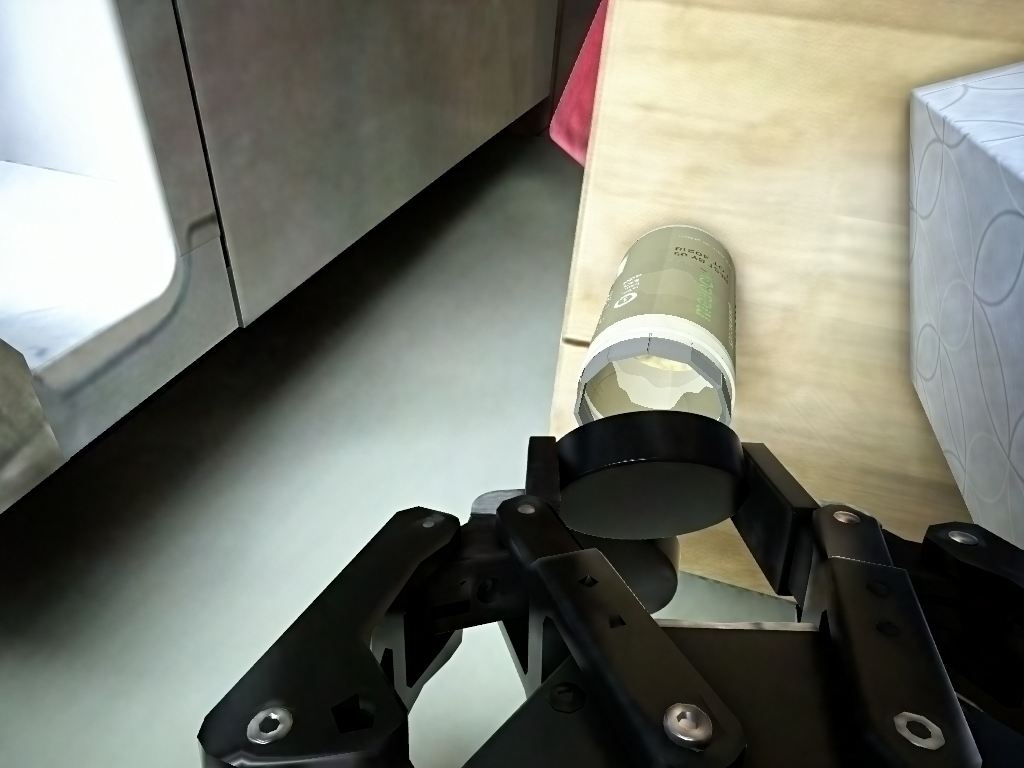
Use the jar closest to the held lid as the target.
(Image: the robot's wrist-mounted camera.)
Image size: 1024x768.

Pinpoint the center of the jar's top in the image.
(649, 417)
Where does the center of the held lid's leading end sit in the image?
(641, 459)
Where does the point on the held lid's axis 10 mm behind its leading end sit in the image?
(646, 494)
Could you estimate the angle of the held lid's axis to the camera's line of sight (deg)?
63°
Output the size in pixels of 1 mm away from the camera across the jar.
2.8
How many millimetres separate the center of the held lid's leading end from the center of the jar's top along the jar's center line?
18.6 mm
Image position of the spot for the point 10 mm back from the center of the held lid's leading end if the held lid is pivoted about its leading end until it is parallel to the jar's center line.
(637, 484)
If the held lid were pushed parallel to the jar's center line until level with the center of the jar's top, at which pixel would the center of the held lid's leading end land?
(649, 418)
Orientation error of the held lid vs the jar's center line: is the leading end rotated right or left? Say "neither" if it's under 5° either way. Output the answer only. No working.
left
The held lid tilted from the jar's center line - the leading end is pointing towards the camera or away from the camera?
towards
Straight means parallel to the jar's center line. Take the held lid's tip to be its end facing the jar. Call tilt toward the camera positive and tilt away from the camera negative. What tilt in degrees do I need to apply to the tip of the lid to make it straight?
-21°
